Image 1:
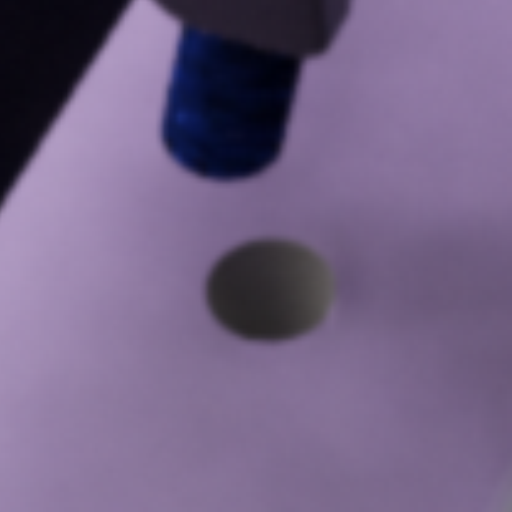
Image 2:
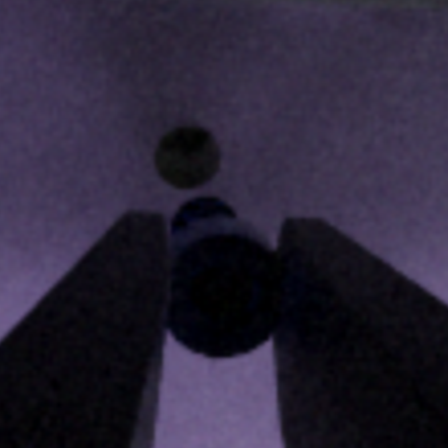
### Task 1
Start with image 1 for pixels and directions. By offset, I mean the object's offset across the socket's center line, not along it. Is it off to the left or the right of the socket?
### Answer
left
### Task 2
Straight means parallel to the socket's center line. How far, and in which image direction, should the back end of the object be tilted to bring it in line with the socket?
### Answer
10° to the left
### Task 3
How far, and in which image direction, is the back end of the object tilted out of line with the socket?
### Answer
10° to the right
